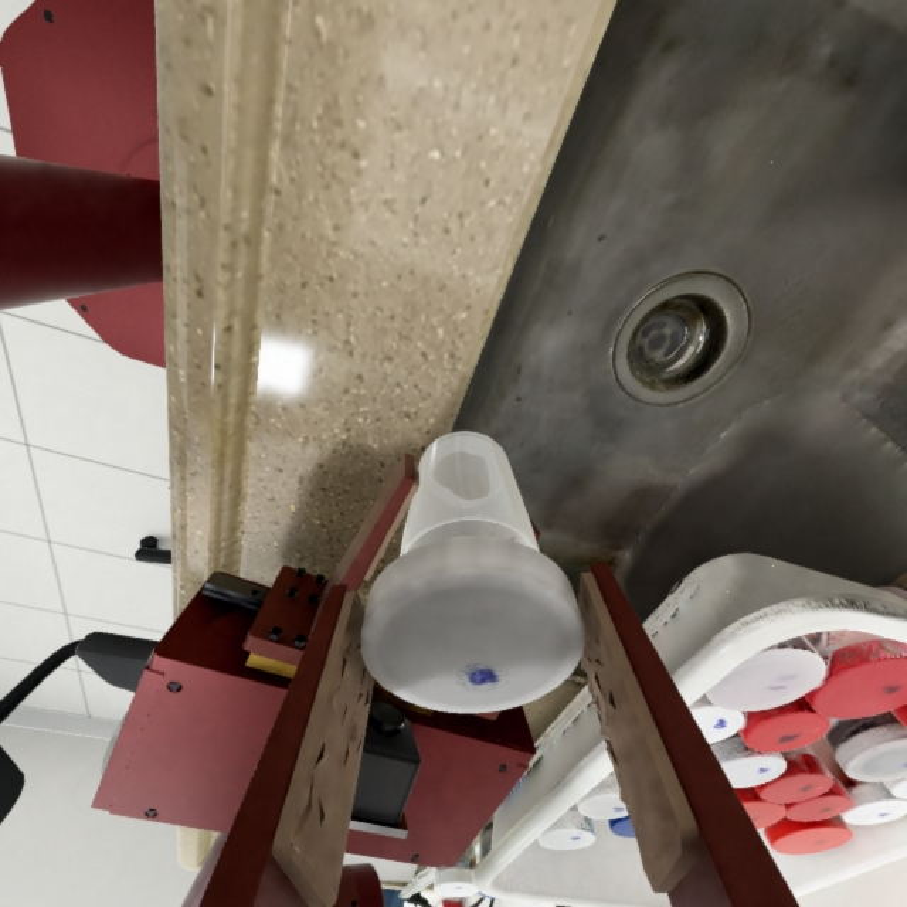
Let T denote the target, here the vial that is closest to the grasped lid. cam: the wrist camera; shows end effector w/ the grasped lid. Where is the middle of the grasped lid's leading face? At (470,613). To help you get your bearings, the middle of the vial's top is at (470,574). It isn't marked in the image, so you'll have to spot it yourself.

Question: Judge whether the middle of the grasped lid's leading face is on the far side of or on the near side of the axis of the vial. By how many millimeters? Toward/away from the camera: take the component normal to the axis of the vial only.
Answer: 12 mm to the near side
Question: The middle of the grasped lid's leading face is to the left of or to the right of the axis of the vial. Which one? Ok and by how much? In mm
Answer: 0 mm
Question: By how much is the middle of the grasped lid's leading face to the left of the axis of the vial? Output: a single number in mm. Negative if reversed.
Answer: 0
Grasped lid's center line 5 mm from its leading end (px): (471,634)
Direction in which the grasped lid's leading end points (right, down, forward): [-0.01, -0.48, 0.88]
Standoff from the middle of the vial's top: 21 mm
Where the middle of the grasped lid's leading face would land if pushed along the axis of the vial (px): (467,543)
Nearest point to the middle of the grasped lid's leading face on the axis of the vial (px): (474,647)
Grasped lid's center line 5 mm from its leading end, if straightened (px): (471,635)
